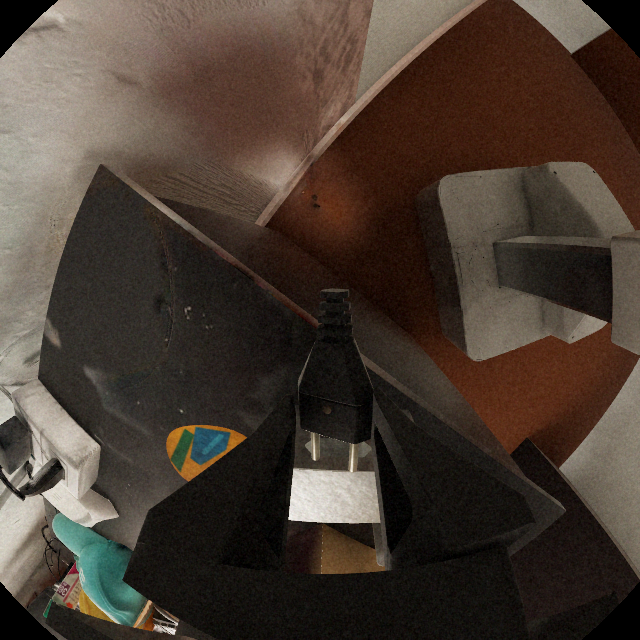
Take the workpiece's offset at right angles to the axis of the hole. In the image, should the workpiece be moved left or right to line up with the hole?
Right
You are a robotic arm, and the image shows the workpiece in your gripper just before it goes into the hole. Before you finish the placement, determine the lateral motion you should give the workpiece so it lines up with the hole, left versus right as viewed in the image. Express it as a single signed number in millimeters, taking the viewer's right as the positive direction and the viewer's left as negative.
+1 mm
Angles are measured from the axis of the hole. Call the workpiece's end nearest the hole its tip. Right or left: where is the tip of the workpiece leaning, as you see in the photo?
right
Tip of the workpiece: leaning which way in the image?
Right
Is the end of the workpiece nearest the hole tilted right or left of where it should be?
right
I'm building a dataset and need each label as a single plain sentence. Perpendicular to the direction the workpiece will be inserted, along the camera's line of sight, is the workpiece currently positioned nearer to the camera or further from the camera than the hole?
It is positioned nearer to the camera.
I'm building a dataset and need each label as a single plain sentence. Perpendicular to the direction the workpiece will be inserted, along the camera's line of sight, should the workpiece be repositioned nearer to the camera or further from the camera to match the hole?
It should be repositioned further from the camera.
